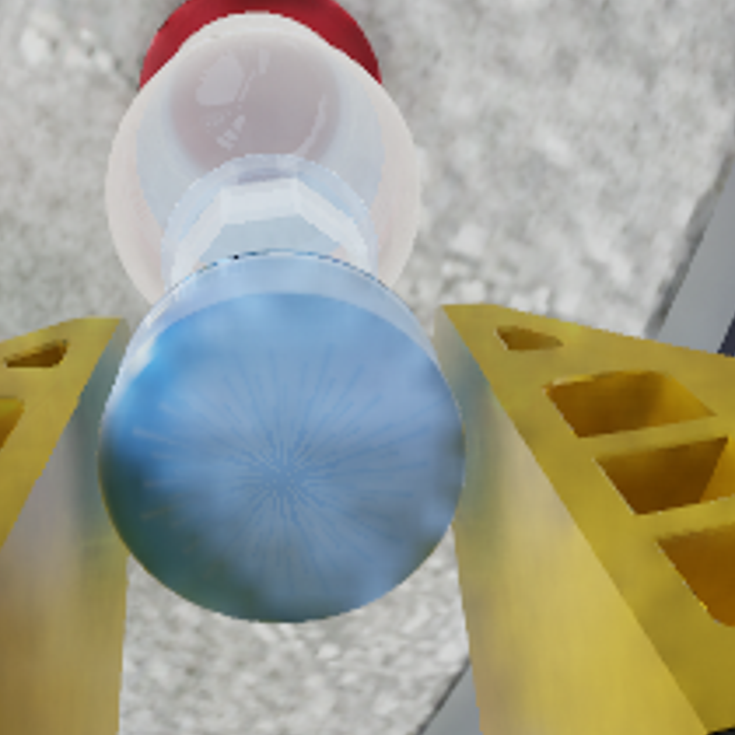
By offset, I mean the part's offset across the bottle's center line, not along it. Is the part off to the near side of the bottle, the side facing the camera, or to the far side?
far
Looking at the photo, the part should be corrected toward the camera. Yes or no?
Yes
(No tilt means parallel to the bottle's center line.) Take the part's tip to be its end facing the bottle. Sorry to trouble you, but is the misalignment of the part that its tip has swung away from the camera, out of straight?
Yes
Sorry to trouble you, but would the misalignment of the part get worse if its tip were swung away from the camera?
Yes
